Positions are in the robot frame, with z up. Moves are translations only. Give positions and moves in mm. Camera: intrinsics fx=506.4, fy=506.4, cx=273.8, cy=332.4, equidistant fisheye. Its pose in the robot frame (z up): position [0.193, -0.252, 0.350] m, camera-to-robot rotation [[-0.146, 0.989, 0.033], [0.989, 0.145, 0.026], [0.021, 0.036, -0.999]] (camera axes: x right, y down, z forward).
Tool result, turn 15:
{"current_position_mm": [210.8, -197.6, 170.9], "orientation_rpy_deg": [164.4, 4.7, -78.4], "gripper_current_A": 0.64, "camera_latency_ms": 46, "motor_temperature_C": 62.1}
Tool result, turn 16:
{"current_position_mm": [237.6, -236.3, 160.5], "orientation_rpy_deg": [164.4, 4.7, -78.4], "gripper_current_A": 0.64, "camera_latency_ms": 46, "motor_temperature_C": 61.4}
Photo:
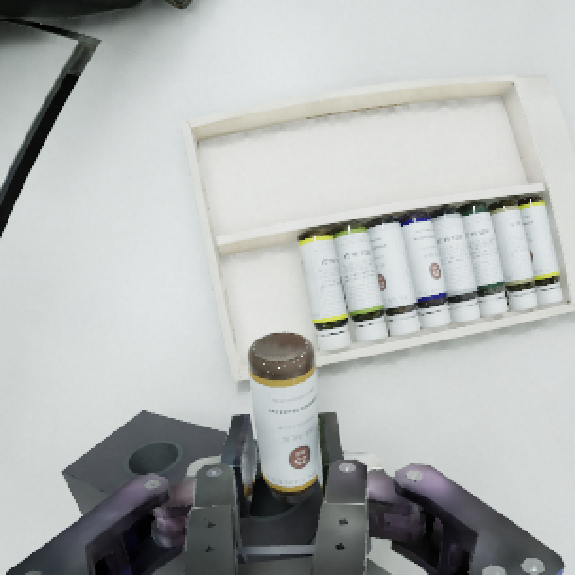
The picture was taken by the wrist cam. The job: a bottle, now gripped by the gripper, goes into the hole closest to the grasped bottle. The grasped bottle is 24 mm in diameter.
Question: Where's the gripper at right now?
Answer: [237.6, -236.3, 160.5]
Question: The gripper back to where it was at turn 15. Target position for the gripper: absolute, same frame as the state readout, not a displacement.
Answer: [210.8, -197.6, 170.9]
